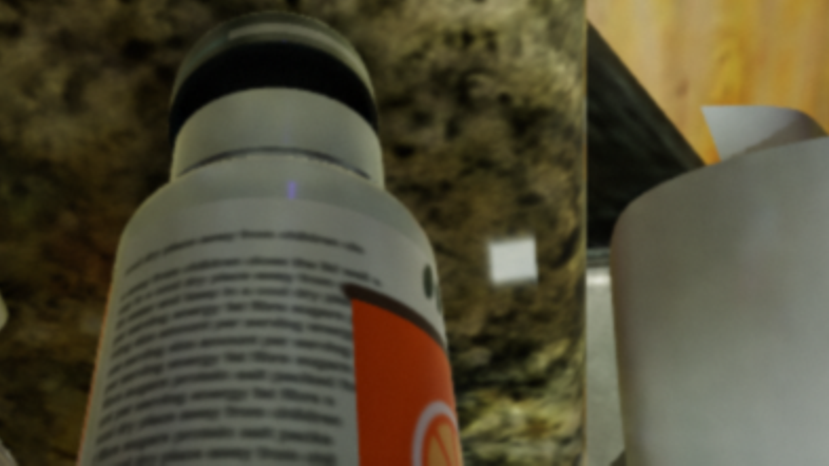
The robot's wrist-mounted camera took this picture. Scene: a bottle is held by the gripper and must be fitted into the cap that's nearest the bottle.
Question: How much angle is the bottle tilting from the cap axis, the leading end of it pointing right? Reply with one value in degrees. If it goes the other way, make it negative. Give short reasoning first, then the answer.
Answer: Leading end at (276, 159)
50 mm back along its center line: (269, 443)
If it were straight, that would be at (284, 386)
The difference has a component of 16.8 px left
At about 7.63 px/mm, that's 16.8 / 7.63 = 2.2 mm
Its rear end leans asin(2.2 / 50) = 3° that way, so its leading end points right
Answer: 3
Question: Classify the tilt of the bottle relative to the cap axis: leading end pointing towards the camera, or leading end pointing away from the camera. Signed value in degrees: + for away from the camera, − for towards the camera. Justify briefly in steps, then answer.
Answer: If it were straight, the bottle would be seen about 35° from end-on
It's seen about 50° from end-on
Its rear end leans 50 - 35 = 15° away from the camera, so its leading end points towards the camera
Answer: -15
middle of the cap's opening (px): (272, 135)
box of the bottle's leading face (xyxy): [174, 88, 381, 220]
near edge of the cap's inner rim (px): (269, 47)
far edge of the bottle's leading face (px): (279, 220)
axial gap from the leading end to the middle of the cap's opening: 8.2 mm
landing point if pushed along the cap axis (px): (276, 134)
